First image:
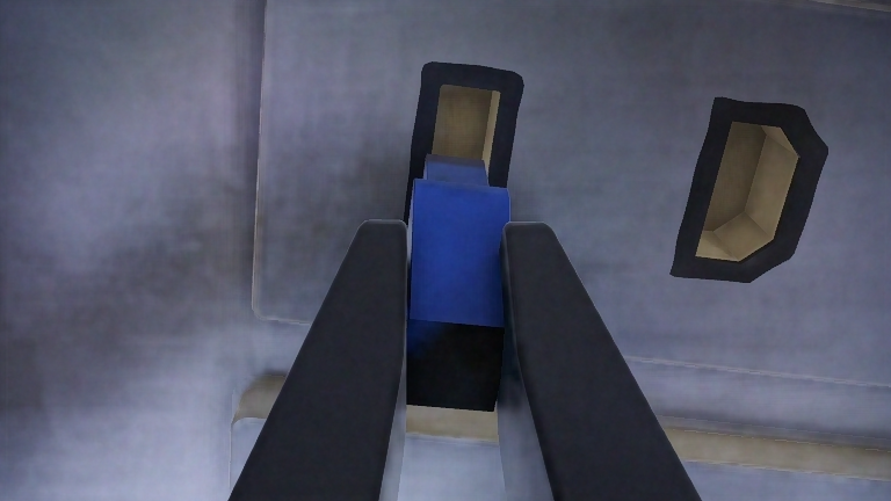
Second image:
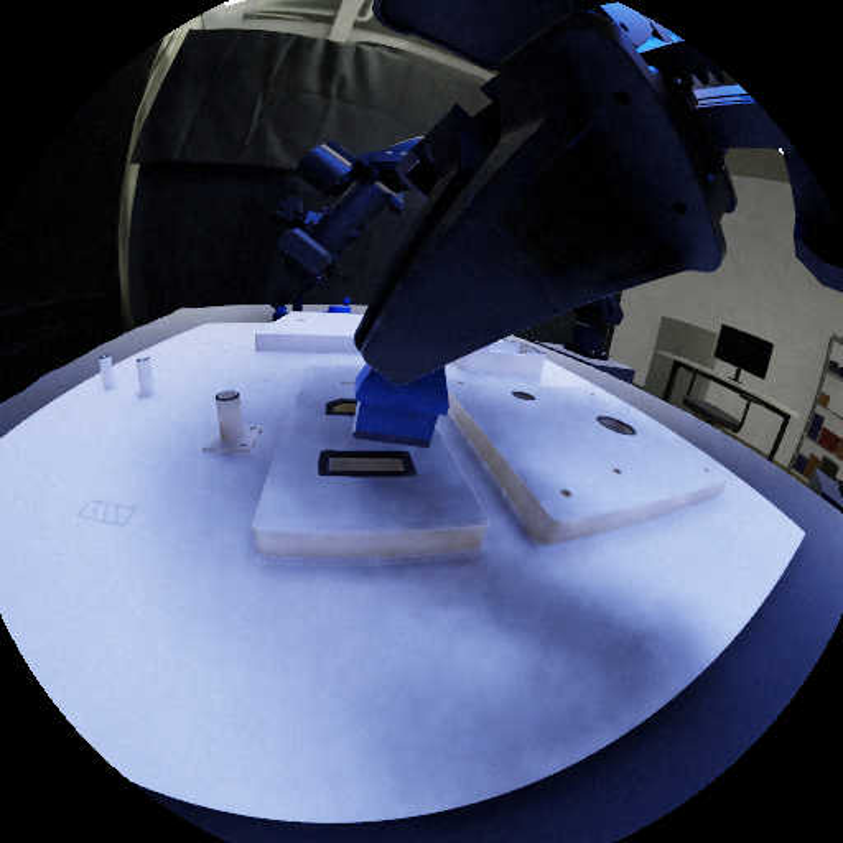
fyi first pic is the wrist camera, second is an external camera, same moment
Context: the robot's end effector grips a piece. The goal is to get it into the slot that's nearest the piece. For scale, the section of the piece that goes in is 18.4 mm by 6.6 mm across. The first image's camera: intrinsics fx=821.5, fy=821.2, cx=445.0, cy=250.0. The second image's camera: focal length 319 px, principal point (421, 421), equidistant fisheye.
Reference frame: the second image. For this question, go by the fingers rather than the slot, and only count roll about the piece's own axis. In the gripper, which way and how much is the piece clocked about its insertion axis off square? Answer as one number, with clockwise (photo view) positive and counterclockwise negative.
6°
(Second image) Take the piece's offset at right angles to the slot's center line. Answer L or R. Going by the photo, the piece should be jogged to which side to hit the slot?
L
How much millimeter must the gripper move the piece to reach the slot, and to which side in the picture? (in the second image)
5.6 mm to the left
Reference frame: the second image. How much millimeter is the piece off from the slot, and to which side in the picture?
5.6 mm to the right
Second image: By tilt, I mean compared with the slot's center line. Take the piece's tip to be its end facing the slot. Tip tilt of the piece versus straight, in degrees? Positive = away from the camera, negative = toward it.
-3°
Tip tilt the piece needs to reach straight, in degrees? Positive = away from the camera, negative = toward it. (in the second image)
+3°
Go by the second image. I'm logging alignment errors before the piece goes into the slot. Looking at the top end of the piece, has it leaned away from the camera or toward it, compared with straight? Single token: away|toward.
away
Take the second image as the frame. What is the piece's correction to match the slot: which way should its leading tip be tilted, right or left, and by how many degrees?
Right, 7 degrees
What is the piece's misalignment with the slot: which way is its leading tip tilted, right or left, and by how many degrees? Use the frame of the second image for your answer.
Left, 7 degrees
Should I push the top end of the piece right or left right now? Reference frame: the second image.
Left
